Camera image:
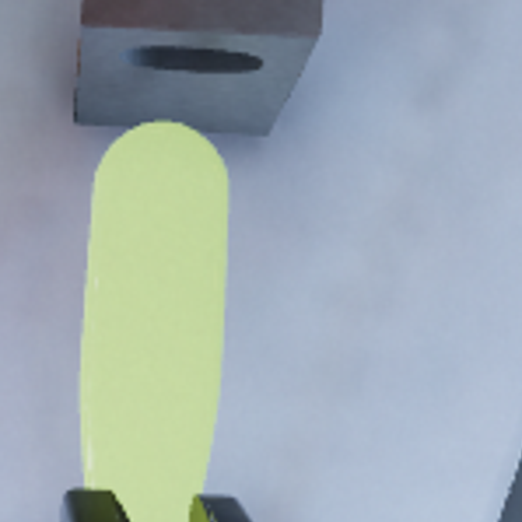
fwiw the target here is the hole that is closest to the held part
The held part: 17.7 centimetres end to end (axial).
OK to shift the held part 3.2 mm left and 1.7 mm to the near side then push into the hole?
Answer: No. That move goes the wrong way. Shift the held part 3.2 mm right and 1.7 mm to the near side. Then slide it straight in.
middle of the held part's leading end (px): (165, 123)
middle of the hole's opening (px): (191, 60)
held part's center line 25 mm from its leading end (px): (154, 271)
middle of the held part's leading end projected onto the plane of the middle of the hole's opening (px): (170, 64)
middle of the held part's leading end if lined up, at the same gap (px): (186, 119)
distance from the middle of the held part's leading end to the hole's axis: 3.6 mm
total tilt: 0 deg
